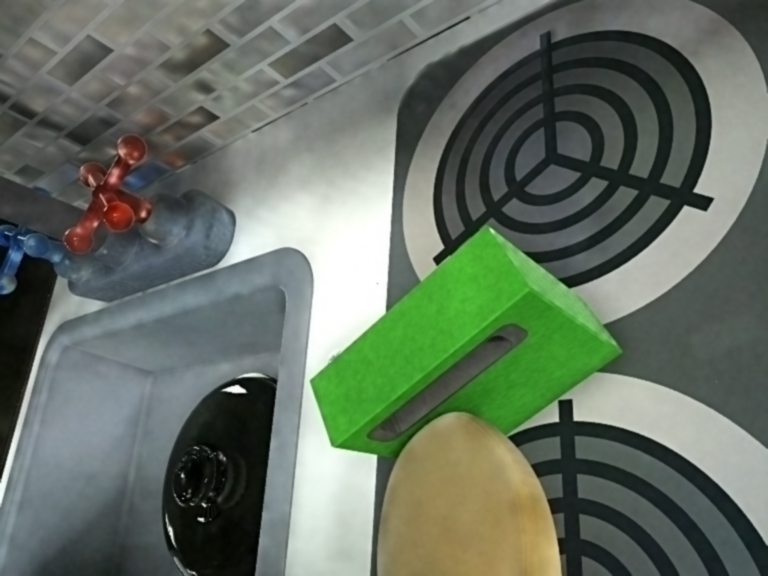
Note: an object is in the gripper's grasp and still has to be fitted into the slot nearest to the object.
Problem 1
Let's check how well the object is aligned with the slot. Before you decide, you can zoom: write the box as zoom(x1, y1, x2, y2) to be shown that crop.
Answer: zoom(320, 246, 650, 576)
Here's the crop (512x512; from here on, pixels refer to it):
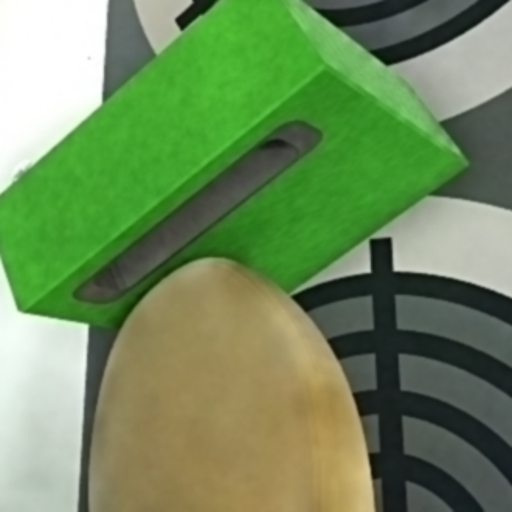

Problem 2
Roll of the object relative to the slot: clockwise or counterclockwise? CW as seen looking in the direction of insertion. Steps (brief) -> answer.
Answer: Across its leading end, its midline runs from [136, 309] to [206, 253]
Matched to the slot, that would run from [132, 307] to [210, 255]
So it's rolled about 7° counterclockwise
Final answer: counterclockwise

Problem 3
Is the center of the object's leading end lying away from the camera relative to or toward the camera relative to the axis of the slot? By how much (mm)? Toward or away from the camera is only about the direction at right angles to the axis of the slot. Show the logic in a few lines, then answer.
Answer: Leading end at [170, 281], slot at [193, 219]
Gap along the axis ≈ 1.4 mm
Pushed straight in, it lands at [167, 273]
Its miss has a component of 37.8 px away from the camera
Scale that way ≈ 2.94 px/mm
Offset = 37.8 / 2.94 = 12.9 mm
Final answer: away, 12.9 mm

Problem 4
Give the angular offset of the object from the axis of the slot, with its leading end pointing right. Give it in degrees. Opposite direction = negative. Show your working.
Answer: Leading end at [170, 281]
30 mm back along its center line: [218, 473]
If it were straight, that would be at [258, 472]
The difference has a component of 35.1 px left
At about 7.55 px/mm, that's 35.1 / 7.55 = 4.6 mm
Its back end leans asin(4.6 / 30) = 9° that way, so its leading end points right
Final answer: 9

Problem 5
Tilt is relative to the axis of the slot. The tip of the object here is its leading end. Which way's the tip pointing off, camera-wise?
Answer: Away from the camera.

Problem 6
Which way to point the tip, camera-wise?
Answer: Toward the camera.
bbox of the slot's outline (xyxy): [86, 134, 305, 292]
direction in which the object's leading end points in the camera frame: [-0.15, -0.66, 0.74]
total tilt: 14 degrees
